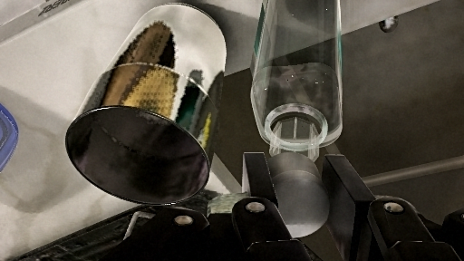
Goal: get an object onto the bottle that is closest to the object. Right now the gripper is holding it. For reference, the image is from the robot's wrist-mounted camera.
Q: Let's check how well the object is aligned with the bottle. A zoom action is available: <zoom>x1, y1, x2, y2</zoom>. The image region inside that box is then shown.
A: <zoom>220, 90, 370, 240</zoom>
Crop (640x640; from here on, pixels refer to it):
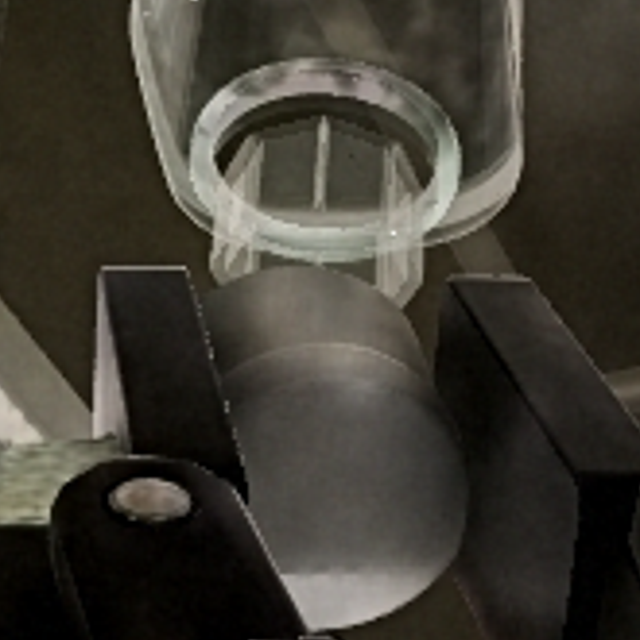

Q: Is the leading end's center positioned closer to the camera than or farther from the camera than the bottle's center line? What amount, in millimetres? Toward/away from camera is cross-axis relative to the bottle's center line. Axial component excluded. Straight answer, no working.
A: 2.8 mm farther

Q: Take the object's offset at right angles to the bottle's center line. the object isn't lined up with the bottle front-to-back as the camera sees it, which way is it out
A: back, away from the camera

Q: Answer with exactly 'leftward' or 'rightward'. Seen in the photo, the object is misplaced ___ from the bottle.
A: leftward

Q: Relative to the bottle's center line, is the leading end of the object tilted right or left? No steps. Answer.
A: left

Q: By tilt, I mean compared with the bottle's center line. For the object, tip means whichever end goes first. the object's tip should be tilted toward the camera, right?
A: yes
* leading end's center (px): (286, 384)
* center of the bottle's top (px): (315, 275)
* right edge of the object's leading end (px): (422, 382)
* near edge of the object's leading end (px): (285, 263)
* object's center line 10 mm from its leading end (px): (306, 449)
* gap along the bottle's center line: 10.0 mm
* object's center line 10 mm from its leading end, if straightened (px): (278, 479)
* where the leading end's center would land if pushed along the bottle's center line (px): (294, 295)
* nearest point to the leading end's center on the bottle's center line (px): (308, 364)
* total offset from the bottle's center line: 3.3 mm
